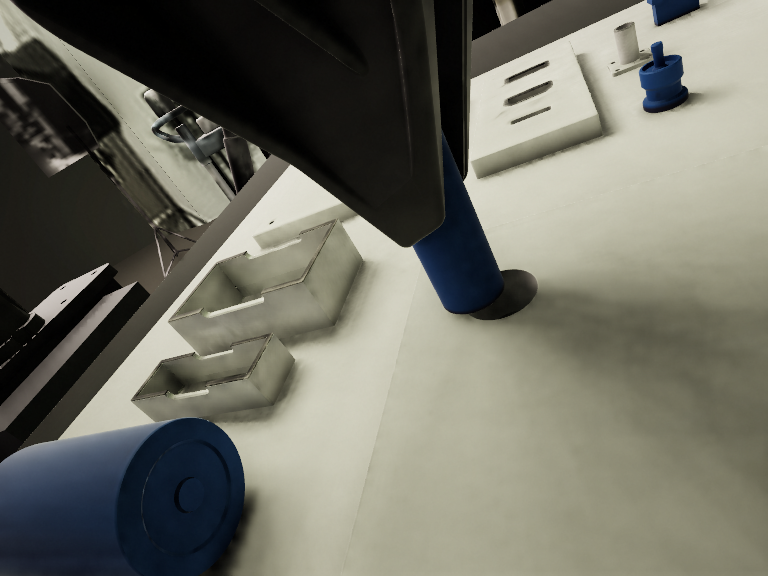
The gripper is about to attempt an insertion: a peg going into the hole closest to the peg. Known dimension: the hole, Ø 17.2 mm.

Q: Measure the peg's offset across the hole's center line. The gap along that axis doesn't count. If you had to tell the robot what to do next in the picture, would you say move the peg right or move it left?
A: I'd say move it right.
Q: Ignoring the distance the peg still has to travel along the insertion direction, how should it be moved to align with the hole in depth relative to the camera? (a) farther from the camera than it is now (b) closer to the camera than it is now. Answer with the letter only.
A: b
